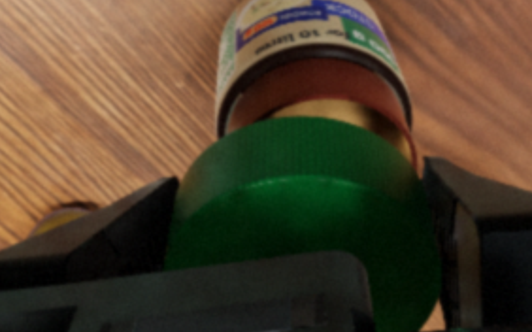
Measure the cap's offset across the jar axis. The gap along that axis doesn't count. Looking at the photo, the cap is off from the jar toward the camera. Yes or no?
Yes
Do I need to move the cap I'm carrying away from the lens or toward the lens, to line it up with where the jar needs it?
I need to move it away from the lens.
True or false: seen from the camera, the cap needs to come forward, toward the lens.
False
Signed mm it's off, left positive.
8 mm
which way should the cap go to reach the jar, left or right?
right
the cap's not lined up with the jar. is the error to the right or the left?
to the left
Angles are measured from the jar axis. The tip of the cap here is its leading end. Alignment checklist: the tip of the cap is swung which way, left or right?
right
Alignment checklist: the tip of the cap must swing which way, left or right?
left
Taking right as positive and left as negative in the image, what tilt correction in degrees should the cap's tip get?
-4°
